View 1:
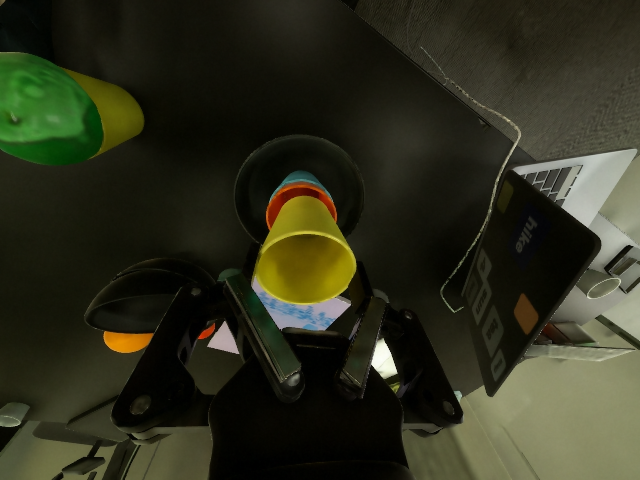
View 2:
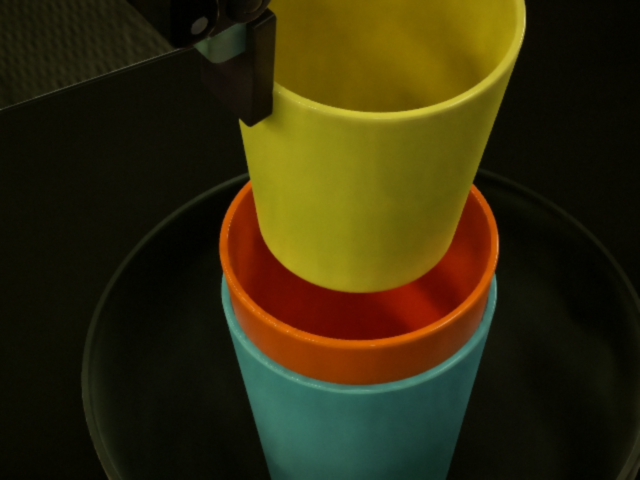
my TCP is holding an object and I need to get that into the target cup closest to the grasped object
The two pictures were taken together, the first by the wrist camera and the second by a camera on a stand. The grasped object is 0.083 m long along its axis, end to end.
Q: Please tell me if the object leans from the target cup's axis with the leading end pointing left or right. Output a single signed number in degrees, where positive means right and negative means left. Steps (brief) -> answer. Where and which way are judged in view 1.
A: Leading end at (304, 218)
50 mm back along its center line: (305, 246)
If it were straight, that would be at (305, 243)
The difference has a component of 0.3 px left
At about 1.12 px/mm, that's 0.3 / 1.12 = 0.3 mm
Its back end leans asin(0.3 / 50) = 0° that way
So: 0

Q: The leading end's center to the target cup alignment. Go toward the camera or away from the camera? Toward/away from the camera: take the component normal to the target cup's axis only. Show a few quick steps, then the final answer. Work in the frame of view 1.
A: View 1: leading end at (304, 218), target cup at (301, 219)
View 2: leading end at (356, 219), target cup at (359, 239)
Let g be the gap along the axis, d the offset away from view 1's camera, and s the offset to the right in view 1
s ≈ 3.0 mm
In view 1 it looks -1.2 mm out along the axis: 0.46 g + 0.89 d - 0.01 s = -1.2
In view 2 it looks 5.6 mm out along the axis: 0.68 g - 0.43 d + 0.6 s = 5.6
Solving: g = 3.6 mm, d = -3.2 mm
So: Away

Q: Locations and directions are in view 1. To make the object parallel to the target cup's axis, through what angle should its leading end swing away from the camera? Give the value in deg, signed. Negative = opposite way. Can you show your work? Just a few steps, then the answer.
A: Leading end at (304, 218)
50 mm back along its center line: (305, 246)
If it were straight, that would be at (305, 243)
The difference has a component of 2.9 px away from the camera
At about 0.93 px/mm, that's 2.9 / 0.93 = 3.1 mm
Its back end leans asin(3.1 / 50) = 4° that way, so its leading end points toward the camera
So: 4

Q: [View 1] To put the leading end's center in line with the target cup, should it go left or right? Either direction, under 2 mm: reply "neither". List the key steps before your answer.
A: Leading end at (304, 218), target cup at (301, 219)
Gap along the axis ≈ 3.7 mm
Pushed straight in, it lands at (304, 217)
Its miss has a component of 2.7 px right
Scale that way ≈ 0.91 px/mm
Offset = 2.7 / 0.91 = 3.0 mm
So: Left
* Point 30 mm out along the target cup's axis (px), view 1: (302, 233)
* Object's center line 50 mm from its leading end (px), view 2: (366, 96)
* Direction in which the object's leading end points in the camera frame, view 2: [-0.04, 0.64, 0.76]
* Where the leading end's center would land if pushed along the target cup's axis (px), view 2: (356, 228)

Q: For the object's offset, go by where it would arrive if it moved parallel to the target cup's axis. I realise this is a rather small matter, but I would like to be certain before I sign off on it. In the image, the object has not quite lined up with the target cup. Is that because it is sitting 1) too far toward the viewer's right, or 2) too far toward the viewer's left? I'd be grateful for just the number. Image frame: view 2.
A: 2

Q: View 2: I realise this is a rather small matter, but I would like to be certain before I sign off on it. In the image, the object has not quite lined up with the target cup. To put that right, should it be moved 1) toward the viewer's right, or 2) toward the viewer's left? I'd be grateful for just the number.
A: 1
